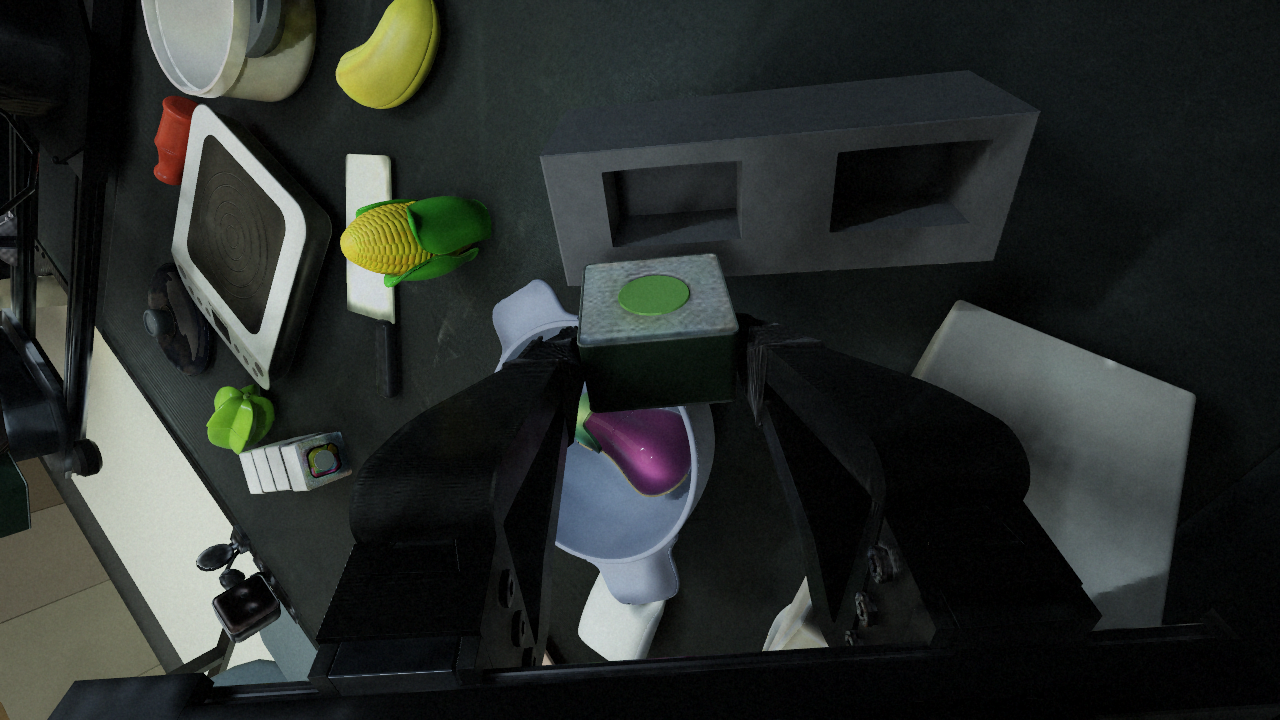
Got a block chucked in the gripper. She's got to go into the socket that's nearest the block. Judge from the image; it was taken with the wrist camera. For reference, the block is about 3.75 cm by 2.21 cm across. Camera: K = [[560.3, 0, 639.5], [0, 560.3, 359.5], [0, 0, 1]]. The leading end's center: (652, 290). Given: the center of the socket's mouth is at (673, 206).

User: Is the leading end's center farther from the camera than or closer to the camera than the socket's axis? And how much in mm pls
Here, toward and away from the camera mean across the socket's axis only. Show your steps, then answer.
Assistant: Leading end at (652, 290), socket at (673, 206)
Gap along the axis ≈ 16.8 mm
Pushed straight in, it lands at (655, 262)
Its miss has a component of 57.0 px farther from the camera
Scale that way ≈ 3.03 px/mm
Offset = 57.0 / 3.03 = 18.8 mm
Answer: farther, 18.8 mm
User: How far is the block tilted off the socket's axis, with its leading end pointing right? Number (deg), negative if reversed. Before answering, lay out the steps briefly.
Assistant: Leading end at (652, 290)
30 mm back along its center line: (659, 354)
If it were straight, that would be at (646, 354)
The difference has a component of 12.4 px right
At about 4.01 px/mm, that's 12.4 / 4.01 = 3.1 mm
Its tail end leans asin(3.1 / 30) = 6° that way, so its leading end points left
Answer: -6
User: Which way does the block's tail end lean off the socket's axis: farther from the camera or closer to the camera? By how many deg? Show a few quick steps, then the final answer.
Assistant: Leading end at (652, 290)
30 mm back along its center line: (659, 354)
If it were straight, that would be at (646, 354)
The difference has a component of 0.0 px closer to the camera
At about 3.15 px/mm, that's 0.0 / 3.15 = 0.0 mm
Its tail end leans asin(0.0 / 30) = 0° that way
Answer: 0 deg
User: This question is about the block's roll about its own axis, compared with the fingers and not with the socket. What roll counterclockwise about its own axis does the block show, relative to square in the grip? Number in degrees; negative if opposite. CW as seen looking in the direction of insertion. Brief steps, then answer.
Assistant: Across its leading end, its midline runs from (589, 296) to (716, 284)
Square in the fingers, that would run from (588, 293) to (716, 287)
So it's rolled about 3° counterclockwise
Answer: 3
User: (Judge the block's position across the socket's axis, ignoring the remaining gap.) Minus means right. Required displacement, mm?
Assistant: -4.4 mm
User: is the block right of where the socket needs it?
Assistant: no
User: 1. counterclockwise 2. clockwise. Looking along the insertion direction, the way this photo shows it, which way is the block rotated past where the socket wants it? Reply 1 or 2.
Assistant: 2
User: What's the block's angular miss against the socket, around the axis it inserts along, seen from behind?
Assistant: 2 degrees clockwise
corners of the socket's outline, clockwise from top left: (601, 171), (742, 159), (741, 239), (612, 248)
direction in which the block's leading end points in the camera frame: [-0.04, -0.63, 0.78]
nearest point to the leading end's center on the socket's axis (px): (672, 232)
